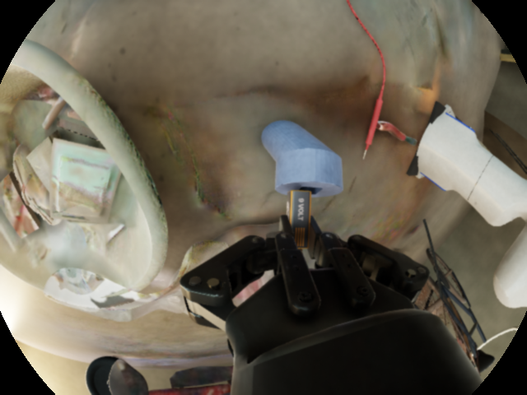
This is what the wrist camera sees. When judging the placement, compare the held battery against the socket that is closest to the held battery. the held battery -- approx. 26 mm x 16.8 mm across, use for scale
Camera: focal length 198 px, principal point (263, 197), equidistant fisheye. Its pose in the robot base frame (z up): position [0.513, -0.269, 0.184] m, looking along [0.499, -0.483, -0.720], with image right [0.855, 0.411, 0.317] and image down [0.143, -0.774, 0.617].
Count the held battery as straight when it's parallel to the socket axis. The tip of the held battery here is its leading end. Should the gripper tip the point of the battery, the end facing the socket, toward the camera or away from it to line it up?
Away from it
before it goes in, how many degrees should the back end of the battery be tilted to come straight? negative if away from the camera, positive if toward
+8°
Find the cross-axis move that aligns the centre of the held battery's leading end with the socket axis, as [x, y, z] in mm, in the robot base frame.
[13.0, -0.8, -0.8]
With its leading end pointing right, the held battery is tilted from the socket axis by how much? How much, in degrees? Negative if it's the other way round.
0
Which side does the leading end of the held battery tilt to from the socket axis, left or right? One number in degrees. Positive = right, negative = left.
0
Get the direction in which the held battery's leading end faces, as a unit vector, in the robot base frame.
[-0.09, 0.77, -0.63]
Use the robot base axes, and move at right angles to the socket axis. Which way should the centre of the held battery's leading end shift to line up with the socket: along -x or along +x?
+x
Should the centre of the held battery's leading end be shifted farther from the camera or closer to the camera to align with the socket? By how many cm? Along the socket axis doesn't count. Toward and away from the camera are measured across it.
Unclear from this view: probably between 0.0 cm and 1.7 cm farther. A closer look or another angle would help.
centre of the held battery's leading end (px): (298, 191)
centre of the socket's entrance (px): (308, 190)
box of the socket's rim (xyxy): [295, 186, 323, 194]
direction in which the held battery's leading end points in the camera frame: [0.04, -1.00, 0.04]
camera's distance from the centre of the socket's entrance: 17.4 cm
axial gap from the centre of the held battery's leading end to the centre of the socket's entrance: 0.3 cm
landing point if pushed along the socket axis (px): (298, 188)
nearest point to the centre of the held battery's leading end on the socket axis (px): (308, 194)
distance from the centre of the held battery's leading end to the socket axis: 1.3 cm
